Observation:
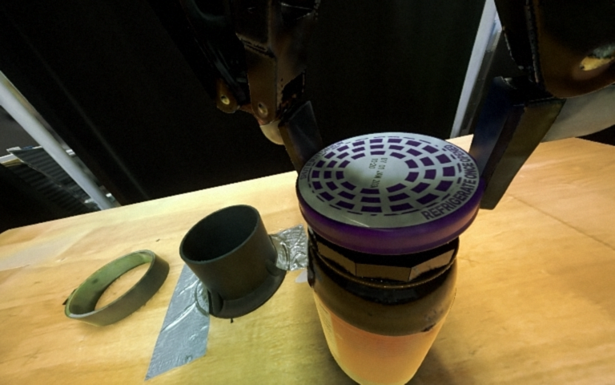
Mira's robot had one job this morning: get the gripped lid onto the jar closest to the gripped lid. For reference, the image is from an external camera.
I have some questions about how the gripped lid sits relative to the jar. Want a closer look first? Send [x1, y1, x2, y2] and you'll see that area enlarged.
[270, 90, 530, 350]
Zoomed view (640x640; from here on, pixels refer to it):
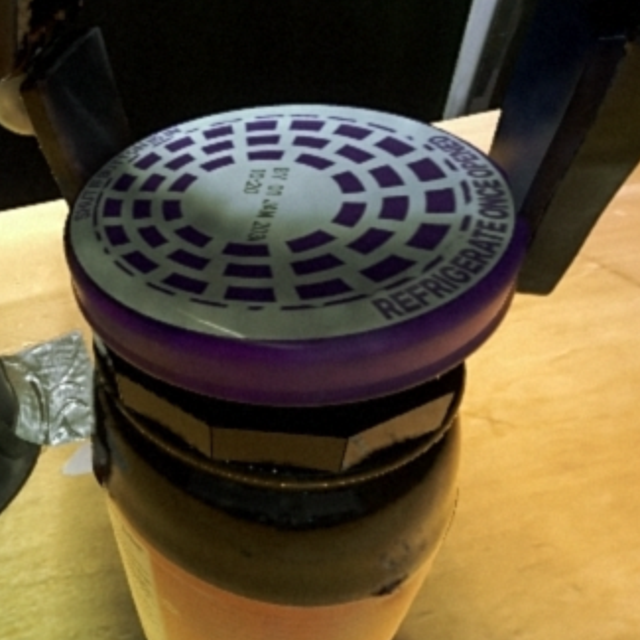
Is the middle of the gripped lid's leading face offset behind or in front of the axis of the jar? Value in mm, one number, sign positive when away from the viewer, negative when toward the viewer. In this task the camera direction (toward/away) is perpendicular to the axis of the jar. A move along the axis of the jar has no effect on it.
4.4
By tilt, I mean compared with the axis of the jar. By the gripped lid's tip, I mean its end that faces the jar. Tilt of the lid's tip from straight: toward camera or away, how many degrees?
Away, 5°
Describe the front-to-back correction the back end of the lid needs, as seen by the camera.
Leaning away from the camera
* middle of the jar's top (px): (257, 281)
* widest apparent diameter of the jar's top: 389 px
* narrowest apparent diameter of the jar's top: 233 px
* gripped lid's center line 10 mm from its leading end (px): (256, 185)
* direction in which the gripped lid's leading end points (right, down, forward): [0.23, 0.76, 0.60]
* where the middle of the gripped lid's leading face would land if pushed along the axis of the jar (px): (256, 266)
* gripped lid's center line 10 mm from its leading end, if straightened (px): (259, 182)
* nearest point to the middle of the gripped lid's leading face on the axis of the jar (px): (258, 249)
